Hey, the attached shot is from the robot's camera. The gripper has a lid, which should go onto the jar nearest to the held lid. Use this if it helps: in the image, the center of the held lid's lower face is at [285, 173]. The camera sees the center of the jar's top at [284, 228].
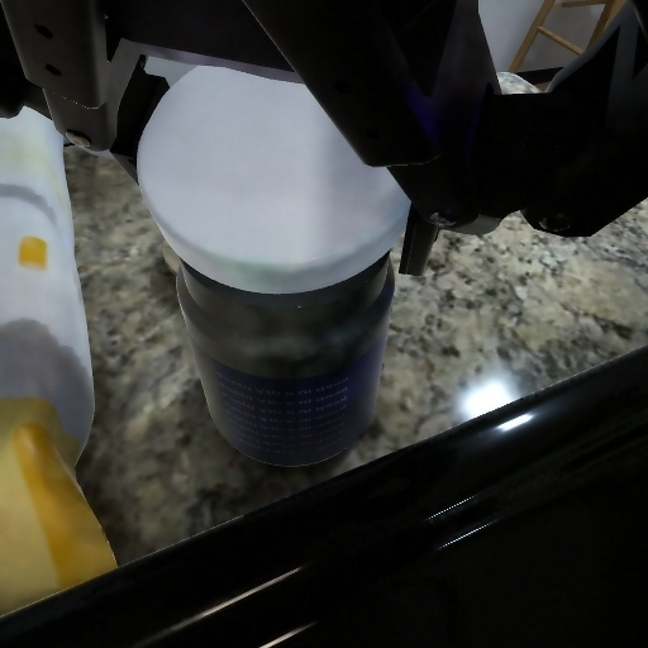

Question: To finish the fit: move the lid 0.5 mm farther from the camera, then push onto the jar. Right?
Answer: Not yet. Swing the lid's back end 5° right and 17° farther from the camera, pivoting on its bottom. Then make that move, and slide it straight on.
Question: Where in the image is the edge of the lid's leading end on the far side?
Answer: [280, 75]
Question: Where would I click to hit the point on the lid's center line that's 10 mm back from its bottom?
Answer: [281, 143]
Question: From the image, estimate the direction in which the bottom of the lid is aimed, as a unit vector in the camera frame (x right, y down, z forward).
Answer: [0.03, 0.39, 0.92]
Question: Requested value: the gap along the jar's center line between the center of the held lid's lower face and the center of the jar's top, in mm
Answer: 17.2
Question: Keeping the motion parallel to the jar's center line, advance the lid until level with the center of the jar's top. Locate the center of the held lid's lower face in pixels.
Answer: [286, 229]
